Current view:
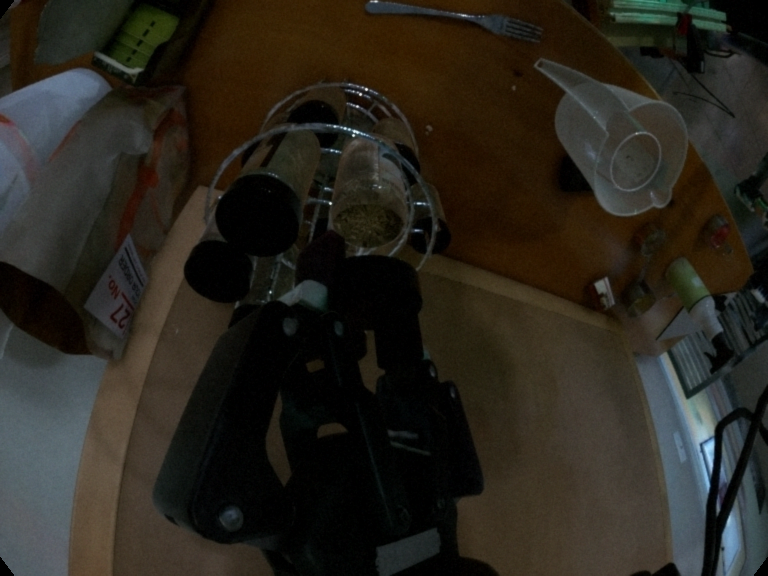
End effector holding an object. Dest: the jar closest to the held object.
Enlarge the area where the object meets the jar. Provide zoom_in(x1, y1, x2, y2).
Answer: zoom_in(290, 170, 510, 390)
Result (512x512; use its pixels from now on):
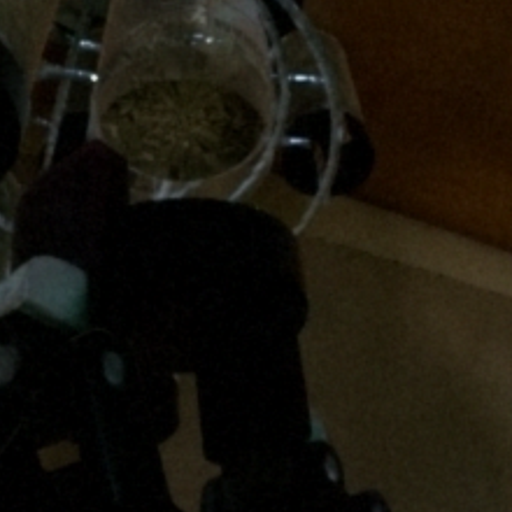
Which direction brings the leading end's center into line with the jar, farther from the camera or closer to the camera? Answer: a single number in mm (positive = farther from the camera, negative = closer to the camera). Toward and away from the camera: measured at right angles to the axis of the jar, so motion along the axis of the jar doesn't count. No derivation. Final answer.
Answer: 0.1
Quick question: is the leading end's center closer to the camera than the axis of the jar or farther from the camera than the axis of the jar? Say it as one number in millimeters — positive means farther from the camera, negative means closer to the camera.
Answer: -0.1
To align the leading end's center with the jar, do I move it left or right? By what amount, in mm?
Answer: 0.2 mm left
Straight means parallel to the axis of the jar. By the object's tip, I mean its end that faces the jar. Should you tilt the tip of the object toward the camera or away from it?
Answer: away
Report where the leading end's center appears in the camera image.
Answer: (181, 267)
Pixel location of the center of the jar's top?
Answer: (182, 121)
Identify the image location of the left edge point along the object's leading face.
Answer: (59, 271)
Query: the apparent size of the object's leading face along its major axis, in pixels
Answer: 243
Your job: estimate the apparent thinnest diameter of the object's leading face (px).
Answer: 125
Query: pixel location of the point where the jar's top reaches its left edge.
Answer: (101, 120)
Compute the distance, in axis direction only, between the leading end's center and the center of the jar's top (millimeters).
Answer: 44.8
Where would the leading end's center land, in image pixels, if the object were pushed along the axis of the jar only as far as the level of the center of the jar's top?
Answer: (183, 121)
